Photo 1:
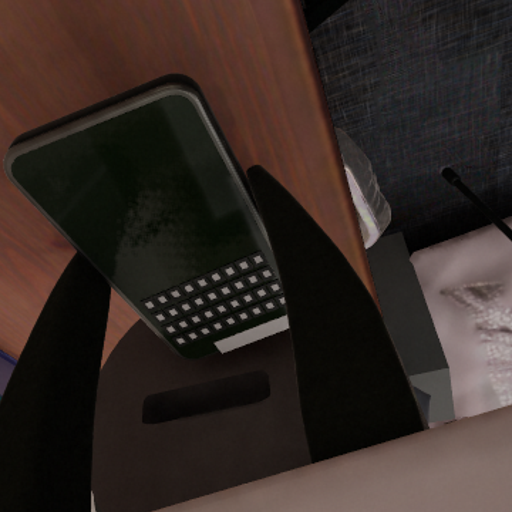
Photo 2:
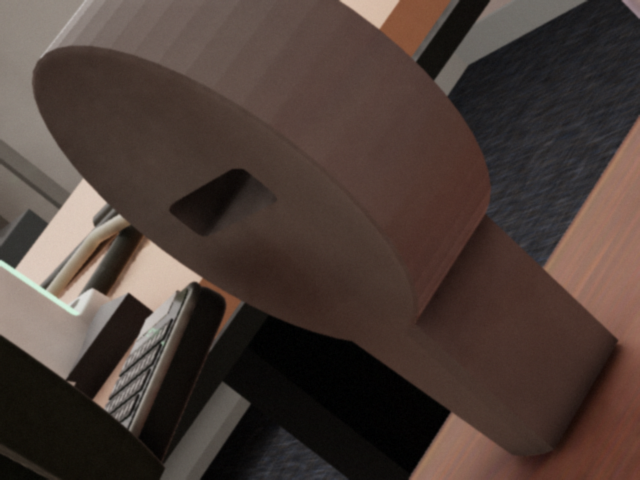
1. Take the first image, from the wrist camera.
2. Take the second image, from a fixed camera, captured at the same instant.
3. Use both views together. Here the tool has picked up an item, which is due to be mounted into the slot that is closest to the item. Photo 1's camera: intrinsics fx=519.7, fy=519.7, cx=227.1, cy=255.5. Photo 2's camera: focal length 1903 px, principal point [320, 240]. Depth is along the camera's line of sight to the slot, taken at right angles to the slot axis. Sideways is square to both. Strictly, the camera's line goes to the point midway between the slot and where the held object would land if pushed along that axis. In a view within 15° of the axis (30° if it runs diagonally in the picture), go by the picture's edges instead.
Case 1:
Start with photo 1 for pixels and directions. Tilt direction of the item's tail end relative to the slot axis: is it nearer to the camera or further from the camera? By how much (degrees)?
Further, 11 degrees

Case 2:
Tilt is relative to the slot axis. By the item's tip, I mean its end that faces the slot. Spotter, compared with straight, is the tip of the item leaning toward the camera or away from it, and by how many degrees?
Toward the camera, 11°

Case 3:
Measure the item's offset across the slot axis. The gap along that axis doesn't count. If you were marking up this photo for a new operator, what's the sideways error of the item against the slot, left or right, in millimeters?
Right, 30.6 mm

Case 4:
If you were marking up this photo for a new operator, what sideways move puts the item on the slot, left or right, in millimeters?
Left, 30.6 mm

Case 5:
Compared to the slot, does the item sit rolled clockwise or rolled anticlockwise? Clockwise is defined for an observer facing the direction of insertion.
Anticlockwise

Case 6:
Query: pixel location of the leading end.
[248, 333]

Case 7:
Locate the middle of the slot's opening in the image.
[203, 397]

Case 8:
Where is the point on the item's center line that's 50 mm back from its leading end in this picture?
[183, 246]

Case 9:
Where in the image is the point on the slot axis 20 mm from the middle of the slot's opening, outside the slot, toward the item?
[182, 379]

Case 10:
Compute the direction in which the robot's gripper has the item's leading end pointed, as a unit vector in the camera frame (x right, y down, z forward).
[0.46, 0.67, 0.58]

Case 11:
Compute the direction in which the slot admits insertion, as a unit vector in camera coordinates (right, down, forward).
[0.38, 0.56, 0.74]

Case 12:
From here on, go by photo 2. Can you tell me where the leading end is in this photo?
[185, 306]

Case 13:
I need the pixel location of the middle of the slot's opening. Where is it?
[220, 203]

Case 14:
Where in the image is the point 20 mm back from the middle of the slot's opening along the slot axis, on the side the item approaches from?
[177, 264]

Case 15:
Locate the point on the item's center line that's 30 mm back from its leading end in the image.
[143, 405]

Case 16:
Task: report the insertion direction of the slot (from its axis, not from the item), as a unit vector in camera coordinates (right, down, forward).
[0.52, -0.77, 0.37]

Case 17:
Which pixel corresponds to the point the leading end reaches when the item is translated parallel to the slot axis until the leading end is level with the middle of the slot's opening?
[223, 253]

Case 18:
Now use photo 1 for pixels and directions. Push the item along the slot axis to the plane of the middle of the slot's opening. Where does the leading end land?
[264, 353]
